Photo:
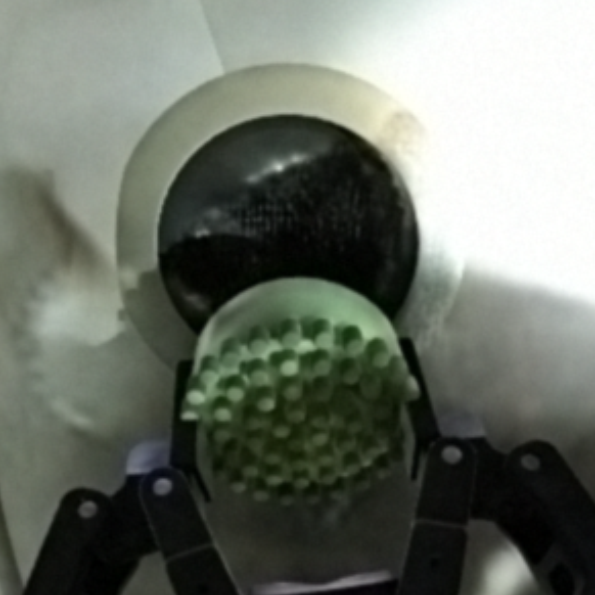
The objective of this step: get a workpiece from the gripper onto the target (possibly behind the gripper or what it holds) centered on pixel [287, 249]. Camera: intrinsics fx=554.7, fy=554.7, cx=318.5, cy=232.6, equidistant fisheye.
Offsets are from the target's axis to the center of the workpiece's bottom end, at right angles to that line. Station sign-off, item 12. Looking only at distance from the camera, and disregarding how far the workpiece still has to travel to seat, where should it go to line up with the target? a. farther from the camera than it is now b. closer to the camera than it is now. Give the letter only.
b
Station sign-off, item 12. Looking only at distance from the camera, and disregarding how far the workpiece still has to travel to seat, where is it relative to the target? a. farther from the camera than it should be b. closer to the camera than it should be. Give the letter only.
a
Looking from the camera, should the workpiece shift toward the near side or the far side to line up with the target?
Near side
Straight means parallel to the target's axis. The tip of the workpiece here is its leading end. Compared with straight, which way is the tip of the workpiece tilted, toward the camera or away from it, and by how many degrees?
Toward the camera, 14°
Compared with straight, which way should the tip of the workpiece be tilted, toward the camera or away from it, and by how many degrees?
Away from the camera, 14°
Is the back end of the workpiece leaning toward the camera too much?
No
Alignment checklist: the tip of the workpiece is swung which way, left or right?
left
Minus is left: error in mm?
3.8 mm
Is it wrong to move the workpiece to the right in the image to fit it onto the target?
Yes
